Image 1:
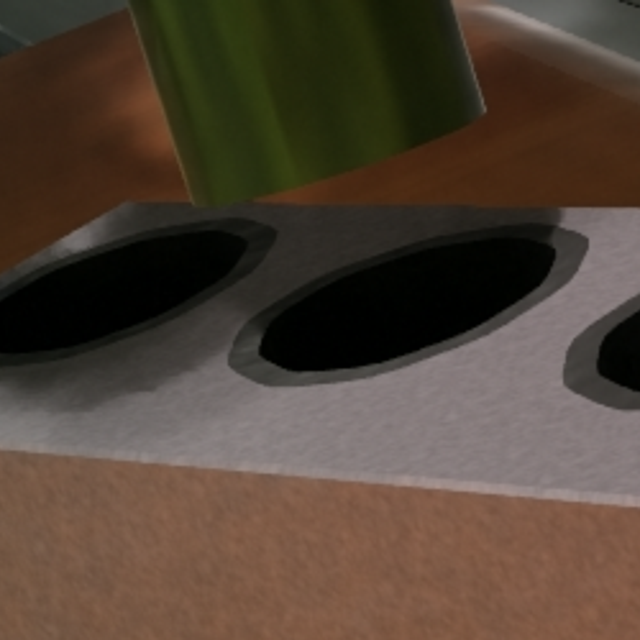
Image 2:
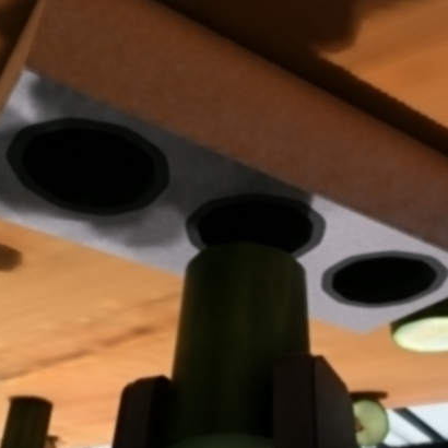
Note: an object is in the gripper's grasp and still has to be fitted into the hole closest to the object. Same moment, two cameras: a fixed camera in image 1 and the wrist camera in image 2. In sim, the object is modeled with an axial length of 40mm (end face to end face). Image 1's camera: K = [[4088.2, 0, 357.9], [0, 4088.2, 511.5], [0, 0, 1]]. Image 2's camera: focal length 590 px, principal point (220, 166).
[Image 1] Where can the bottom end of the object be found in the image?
(337, 159)

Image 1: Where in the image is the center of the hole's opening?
(405, 303)

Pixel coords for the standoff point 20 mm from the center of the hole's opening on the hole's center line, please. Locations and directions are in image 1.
(336, 96)

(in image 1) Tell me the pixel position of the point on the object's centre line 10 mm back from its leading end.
(303, 50)

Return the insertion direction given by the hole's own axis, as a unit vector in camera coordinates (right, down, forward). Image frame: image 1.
[0.31, 0.89, 0.35]

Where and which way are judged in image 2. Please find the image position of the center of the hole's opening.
(255, 233)

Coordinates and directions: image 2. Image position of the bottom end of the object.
(245, 280)

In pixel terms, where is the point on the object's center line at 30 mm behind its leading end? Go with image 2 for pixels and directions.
(240, 411)

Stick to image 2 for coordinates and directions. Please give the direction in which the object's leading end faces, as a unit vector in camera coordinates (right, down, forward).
[0.06, -0.67, 0.74]

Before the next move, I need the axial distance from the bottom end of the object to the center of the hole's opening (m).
0.0138 m

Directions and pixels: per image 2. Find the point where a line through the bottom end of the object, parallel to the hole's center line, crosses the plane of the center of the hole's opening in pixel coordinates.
(245, 228)

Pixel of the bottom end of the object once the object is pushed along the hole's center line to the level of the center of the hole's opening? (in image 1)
(384, 300)

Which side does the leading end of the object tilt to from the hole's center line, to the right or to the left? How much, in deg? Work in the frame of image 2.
right, 1.7°

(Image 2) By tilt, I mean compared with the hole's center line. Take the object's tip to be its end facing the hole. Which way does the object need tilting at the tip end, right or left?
Left

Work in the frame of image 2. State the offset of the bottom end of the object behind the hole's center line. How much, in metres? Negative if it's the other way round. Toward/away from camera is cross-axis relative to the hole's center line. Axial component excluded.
-0.0022

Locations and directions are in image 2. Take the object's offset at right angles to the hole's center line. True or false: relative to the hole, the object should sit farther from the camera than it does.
True

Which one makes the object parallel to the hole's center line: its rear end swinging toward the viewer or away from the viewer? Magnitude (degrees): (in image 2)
away, 9.9°

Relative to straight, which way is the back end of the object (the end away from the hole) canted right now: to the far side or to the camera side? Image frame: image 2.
Camera side

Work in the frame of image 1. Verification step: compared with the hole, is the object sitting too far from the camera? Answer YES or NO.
YES

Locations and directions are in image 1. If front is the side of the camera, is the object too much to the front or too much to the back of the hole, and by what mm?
Too much to the back, 2.8 mm.
